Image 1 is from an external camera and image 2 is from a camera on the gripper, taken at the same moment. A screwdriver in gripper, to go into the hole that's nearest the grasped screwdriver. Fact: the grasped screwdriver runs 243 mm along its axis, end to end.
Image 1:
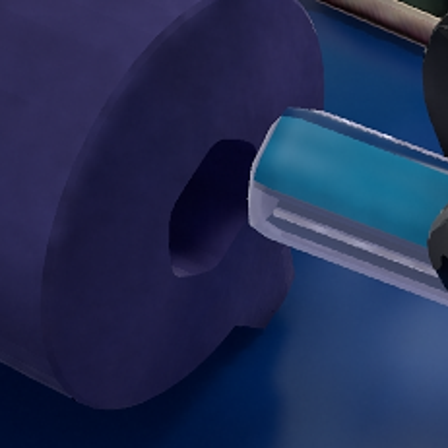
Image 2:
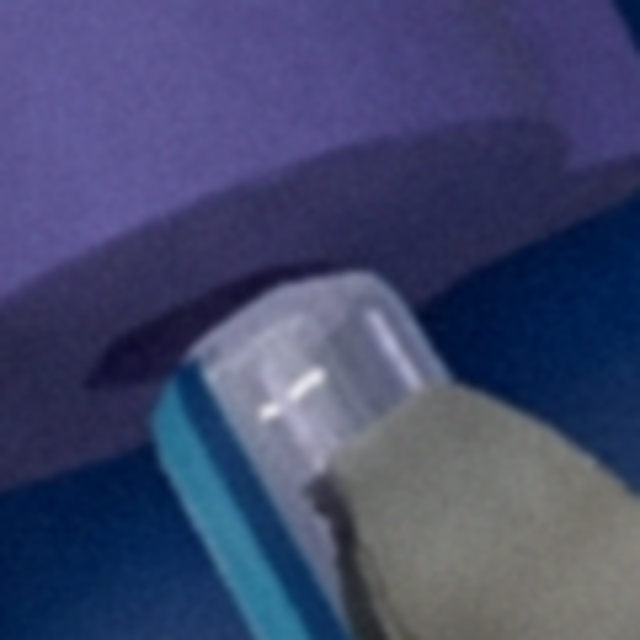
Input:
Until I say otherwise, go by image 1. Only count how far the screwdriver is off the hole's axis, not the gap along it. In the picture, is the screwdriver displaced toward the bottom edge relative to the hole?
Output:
No
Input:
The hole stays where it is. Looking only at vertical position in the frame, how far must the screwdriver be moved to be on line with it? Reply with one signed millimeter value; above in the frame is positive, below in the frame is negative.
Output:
-10.0 mm
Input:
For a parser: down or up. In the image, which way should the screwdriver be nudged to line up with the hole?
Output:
down
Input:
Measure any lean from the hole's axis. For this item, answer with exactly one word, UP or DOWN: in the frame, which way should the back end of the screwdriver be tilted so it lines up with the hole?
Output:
DOWN
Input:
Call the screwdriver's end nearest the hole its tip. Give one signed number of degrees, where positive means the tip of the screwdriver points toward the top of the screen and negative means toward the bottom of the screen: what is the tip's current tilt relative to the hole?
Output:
-3
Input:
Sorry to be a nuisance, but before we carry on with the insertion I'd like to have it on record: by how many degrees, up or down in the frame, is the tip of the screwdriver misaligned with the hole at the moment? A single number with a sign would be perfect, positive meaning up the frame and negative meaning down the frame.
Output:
-3°
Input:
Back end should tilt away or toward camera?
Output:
toward
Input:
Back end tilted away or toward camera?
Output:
away
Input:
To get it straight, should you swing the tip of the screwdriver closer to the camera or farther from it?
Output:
farther
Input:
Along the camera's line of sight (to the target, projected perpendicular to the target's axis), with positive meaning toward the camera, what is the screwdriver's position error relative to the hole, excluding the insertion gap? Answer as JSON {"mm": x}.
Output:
{"mm": -1.9}
